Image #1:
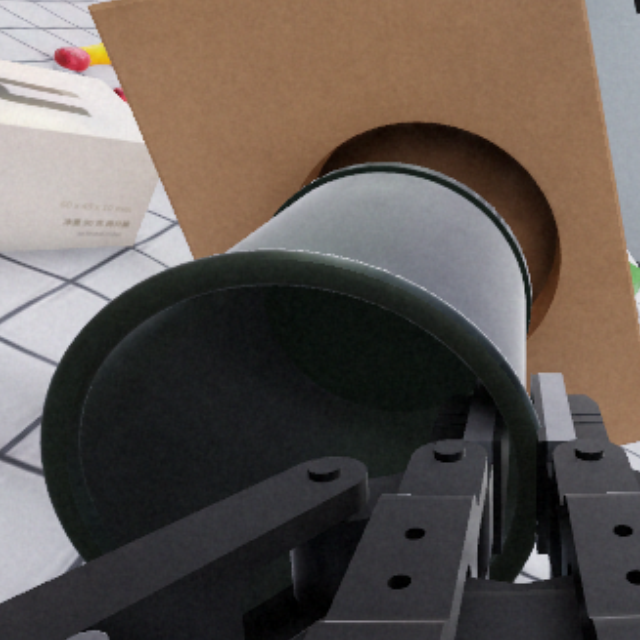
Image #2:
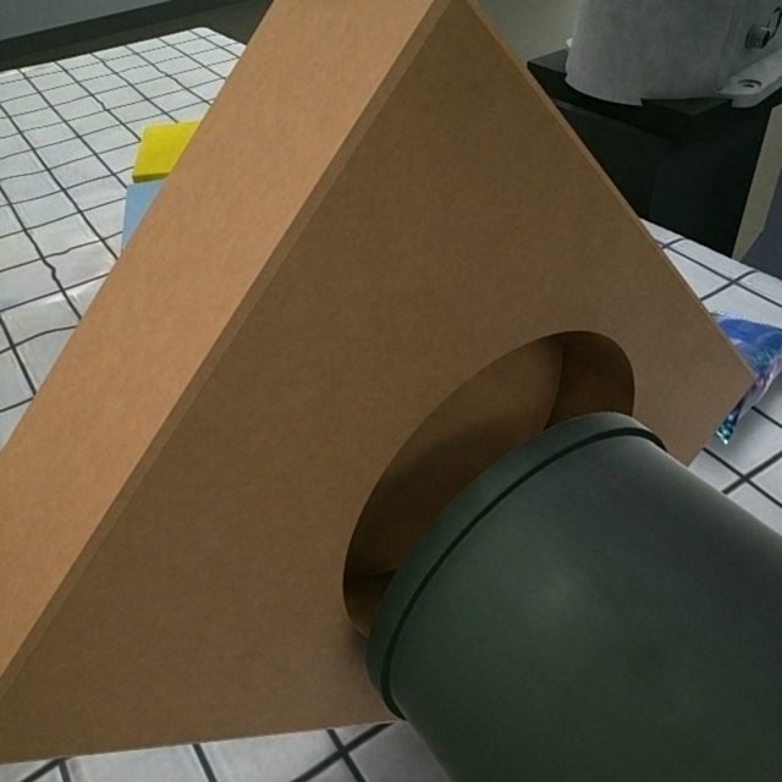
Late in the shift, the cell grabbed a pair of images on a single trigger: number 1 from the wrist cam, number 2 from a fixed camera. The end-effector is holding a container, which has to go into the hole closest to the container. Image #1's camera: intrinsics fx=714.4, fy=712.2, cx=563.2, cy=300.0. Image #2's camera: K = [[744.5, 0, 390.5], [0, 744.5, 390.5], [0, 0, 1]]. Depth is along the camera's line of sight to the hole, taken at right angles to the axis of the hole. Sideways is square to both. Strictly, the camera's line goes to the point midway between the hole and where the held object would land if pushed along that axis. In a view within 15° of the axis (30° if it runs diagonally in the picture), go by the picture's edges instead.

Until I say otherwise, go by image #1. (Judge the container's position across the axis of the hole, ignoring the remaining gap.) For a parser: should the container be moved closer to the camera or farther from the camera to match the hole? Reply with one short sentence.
It should be moved closer to the camera.
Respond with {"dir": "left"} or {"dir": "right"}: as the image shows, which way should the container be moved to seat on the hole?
{"dir": "right"}
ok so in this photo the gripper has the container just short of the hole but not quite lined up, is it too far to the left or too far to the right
too far to the left
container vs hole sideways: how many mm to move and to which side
4.6 mm, right
